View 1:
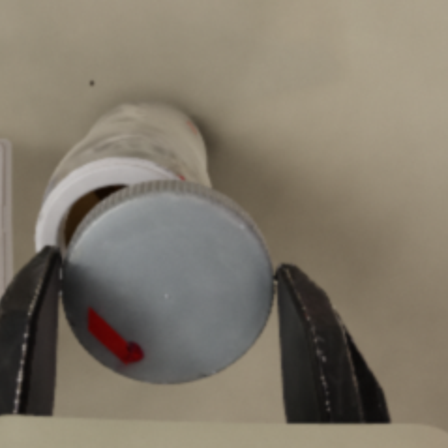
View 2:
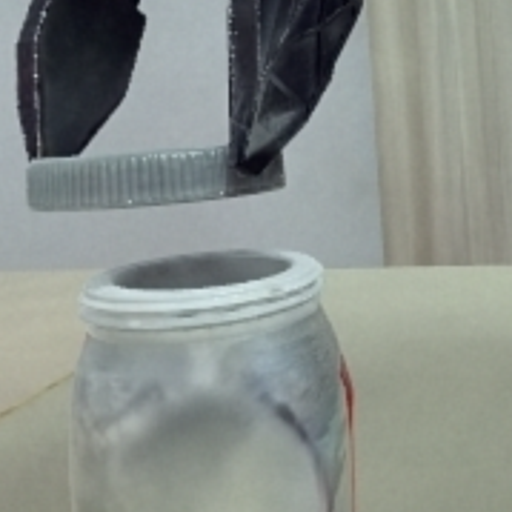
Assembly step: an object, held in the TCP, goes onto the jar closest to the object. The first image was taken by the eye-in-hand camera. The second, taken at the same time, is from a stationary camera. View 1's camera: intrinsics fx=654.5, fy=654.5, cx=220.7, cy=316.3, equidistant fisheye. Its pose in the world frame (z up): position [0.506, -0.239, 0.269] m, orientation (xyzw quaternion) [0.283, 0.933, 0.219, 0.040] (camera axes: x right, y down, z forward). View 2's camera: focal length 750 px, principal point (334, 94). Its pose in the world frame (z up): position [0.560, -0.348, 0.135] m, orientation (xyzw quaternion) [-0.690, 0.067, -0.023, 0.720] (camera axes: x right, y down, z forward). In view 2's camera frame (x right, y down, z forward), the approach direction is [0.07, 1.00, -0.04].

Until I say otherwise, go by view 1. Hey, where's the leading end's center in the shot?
(167, 280)
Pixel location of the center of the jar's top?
(119, 246)
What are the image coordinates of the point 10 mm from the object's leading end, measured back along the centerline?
(167, 297)
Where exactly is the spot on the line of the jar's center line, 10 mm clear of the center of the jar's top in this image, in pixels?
(116, 260)
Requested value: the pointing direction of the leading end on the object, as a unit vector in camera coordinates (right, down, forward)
[-0.07, -0.45, 0.89]
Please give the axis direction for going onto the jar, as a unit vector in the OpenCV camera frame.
[-0.05, -0.43, 0.90]
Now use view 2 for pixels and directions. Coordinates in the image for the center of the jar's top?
(204, 268)
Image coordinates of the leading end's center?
(161, 197)
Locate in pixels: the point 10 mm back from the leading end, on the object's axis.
(158, 148)
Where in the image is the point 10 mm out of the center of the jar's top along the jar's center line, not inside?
(201, 216)
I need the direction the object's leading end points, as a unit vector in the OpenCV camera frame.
[0.08, 1.00, -0.06]
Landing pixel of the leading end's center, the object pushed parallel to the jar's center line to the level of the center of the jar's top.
(165, 263)
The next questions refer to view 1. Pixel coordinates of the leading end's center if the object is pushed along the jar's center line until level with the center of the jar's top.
(169, 260)
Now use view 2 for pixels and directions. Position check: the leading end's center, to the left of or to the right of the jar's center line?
Left
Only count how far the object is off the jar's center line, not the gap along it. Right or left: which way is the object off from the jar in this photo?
It's off to the left.
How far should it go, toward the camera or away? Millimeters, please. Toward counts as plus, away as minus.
+11.1 mm
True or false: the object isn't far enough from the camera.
False
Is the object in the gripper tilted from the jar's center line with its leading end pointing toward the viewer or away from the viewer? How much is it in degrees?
Toward, 1°
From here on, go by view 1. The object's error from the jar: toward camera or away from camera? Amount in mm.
Away from camera, 1.5 mm.
